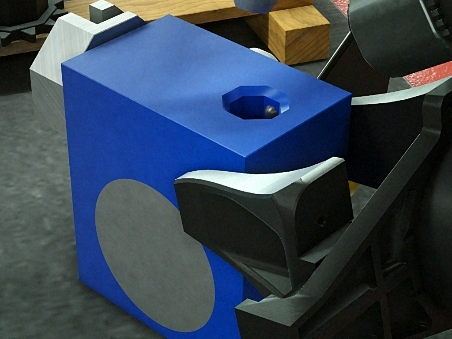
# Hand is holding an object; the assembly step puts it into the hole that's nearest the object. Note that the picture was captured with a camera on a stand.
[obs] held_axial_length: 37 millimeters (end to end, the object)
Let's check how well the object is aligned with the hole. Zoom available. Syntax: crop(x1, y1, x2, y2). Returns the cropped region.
crop(180, 0, 340, 160)
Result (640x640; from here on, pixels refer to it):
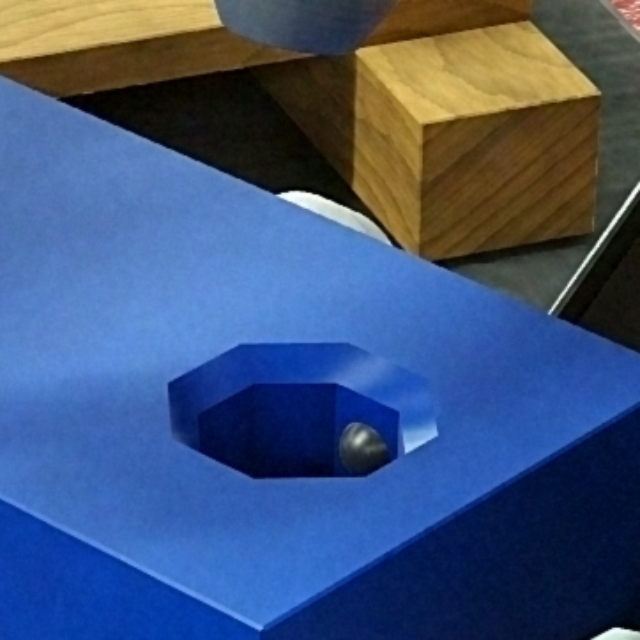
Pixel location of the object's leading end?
[289, 36]
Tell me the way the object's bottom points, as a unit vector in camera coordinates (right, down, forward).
[-0.19, 0.92, 0.34]
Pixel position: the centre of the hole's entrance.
[302, 410]
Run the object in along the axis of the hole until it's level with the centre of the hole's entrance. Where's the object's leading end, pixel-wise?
[283, 397]
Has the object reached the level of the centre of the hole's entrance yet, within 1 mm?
no
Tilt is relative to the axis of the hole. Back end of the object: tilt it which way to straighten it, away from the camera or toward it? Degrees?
Toward the camera, 13.9°
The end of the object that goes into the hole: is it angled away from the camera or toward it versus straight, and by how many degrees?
Toward the camera, 13.9°
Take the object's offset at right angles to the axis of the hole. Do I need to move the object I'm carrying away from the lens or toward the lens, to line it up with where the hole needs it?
I need to move it toward the lens.
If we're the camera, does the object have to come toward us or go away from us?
toward us
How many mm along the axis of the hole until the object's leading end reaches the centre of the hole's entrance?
33.1 mm
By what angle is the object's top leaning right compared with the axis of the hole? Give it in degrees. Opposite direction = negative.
10.4
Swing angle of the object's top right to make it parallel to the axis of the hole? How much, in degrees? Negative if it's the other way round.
-10.4
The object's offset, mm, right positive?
-1.6 mm
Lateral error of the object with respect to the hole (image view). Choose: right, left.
Left
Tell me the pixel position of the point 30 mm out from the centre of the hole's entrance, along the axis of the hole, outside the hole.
[308, 84]
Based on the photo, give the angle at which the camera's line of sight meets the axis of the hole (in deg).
59.7°
